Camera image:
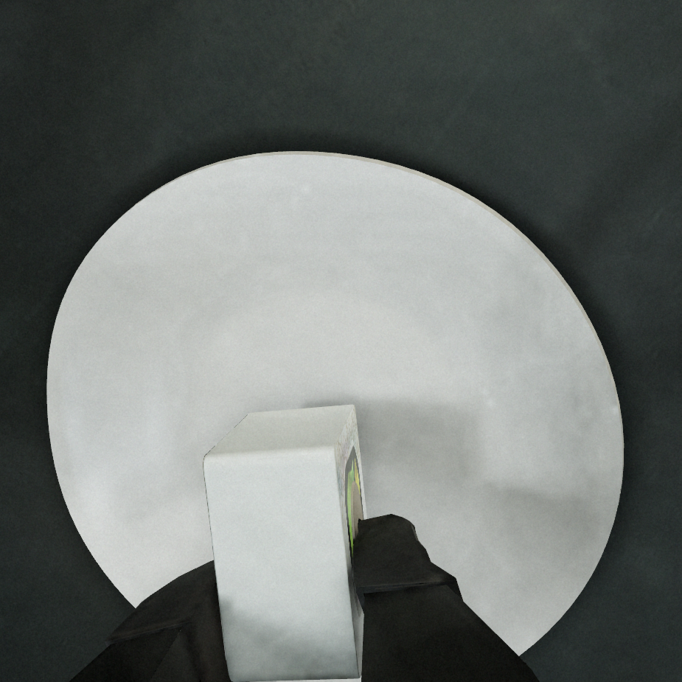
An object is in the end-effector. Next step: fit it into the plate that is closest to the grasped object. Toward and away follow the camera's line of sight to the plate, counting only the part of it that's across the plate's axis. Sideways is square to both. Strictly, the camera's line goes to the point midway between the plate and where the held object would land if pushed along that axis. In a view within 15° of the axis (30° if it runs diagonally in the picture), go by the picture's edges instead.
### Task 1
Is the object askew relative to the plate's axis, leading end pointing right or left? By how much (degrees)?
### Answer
0.6° left

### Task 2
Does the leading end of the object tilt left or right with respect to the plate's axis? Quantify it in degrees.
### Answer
0.6° left

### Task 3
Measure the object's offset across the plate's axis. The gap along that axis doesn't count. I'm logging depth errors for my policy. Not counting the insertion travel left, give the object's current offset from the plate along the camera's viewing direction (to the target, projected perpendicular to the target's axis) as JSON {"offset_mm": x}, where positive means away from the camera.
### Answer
{"offset_mm": 6.5}

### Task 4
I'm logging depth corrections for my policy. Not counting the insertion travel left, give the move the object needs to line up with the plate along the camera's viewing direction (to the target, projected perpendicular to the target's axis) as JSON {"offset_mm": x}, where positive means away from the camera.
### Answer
{"offset_mm": -6.5}

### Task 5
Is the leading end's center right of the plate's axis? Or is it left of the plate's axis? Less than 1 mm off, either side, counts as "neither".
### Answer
Right

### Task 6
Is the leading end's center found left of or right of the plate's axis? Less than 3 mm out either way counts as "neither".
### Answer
Right

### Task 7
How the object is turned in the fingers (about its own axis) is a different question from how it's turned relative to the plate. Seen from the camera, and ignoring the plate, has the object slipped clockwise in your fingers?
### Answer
Yes

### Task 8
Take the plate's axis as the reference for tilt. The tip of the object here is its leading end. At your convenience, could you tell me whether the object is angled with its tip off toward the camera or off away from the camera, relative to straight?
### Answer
Away

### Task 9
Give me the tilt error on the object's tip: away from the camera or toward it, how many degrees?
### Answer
Away from the camera, 11.4°

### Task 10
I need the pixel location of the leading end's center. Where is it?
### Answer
[312, 498]

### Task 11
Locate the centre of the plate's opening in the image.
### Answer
[307, 448]

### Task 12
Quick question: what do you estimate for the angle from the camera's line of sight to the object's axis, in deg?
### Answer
19.2

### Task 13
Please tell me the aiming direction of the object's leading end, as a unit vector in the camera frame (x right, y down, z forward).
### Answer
[0.15, -0.07, 0.99]

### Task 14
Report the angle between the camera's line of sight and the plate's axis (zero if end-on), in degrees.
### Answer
27.7

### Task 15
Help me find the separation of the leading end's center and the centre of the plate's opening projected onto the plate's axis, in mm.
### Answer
5.3

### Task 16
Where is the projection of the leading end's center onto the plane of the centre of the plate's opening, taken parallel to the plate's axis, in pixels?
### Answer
[318, 486]
